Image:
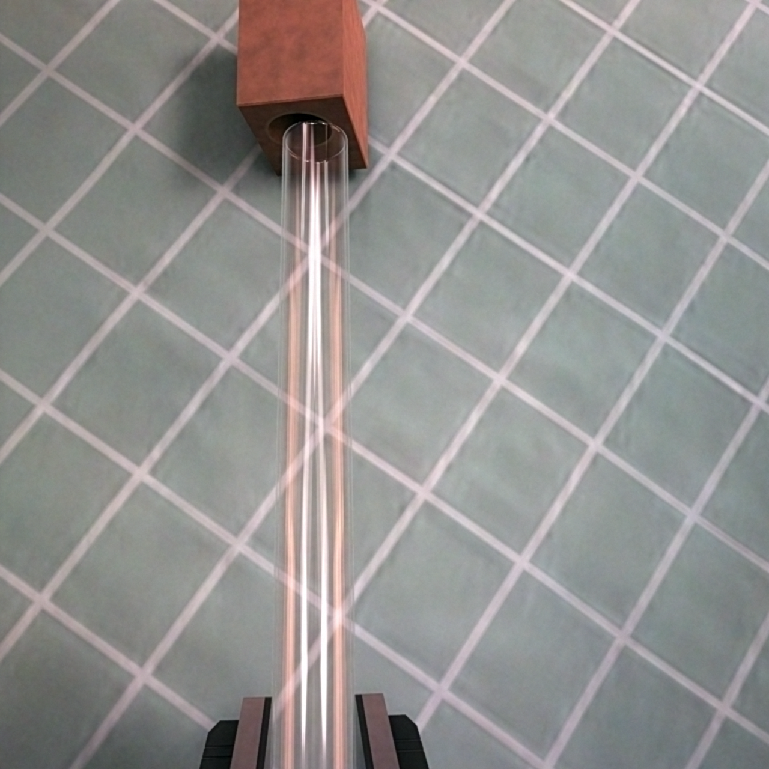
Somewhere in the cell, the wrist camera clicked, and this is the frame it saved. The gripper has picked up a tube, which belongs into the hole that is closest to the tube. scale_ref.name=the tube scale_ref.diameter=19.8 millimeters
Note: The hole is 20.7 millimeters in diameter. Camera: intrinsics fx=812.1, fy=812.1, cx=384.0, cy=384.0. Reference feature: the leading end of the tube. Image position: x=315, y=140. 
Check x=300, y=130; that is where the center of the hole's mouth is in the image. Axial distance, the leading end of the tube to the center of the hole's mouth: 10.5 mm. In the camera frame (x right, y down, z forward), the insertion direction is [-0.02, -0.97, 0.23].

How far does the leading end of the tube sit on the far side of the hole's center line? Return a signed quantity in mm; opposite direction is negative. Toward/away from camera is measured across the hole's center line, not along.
-12
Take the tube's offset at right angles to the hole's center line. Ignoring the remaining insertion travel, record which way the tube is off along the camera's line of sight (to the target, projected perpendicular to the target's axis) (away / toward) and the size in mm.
Toward, 12 mm
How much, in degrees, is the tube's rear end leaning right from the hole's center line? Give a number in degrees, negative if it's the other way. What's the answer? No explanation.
0
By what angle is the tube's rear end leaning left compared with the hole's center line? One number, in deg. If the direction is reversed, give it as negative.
0
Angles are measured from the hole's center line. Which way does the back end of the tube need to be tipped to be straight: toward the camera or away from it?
The back end needs to be tipped away from the camera.
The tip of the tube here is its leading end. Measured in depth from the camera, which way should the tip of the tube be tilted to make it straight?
Toward the camera
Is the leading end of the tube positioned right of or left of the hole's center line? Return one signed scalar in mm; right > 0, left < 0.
5
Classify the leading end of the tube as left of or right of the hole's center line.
Right
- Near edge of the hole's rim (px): x=299, y=113
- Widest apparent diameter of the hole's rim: 64 px
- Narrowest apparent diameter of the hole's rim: 34 px
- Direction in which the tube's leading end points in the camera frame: [-0.03, -0.93, 0.36]
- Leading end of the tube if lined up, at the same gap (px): x=300, y=160
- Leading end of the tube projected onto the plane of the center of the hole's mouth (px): x=315, y=109
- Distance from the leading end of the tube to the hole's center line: 13 mm
